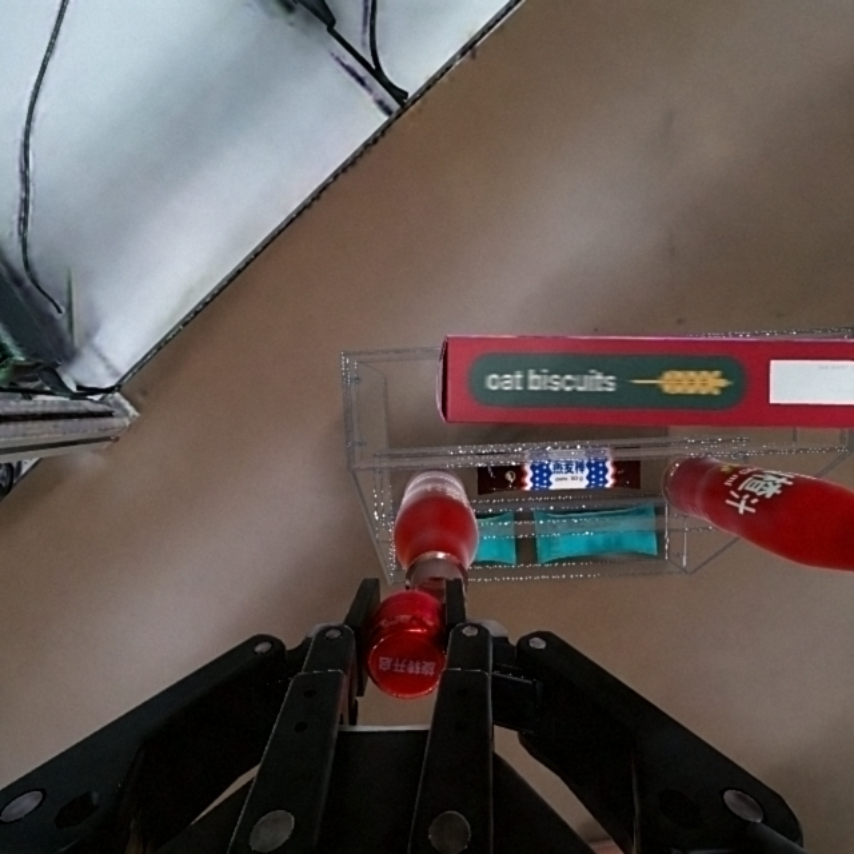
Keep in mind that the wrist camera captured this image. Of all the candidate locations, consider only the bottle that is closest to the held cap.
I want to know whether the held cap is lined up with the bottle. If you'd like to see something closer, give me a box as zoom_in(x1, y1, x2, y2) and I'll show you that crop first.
zoom_in(320, 540, 530, 750)
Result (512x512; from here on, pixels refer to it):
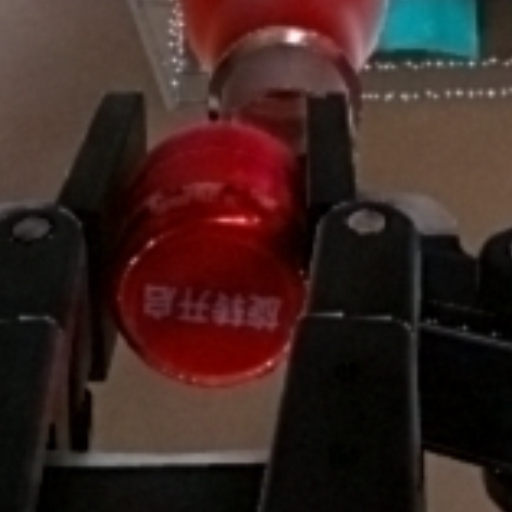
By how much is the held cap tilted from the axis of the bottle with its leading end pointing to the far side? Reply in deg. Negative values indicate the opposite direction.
-6
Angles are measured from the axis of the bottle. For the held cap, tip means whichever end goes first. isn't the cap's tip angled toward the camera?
yes
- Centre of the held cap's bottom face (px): (220, 205)
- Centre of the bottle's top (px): (285, 155)
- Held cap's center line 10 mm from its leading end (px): (216, 254)
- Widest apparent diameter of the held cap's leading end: 187 px
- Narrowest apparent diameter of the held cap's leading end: 167 px
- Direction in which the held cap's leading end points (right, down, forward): [0.01, -0.17, 0.99]
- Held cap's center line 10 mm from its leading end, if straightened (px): (216, 247)
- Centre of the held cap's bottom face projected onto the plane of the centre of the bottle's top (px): (225, 152)
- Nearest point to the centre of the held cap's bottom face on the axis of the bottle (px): (286, 207)
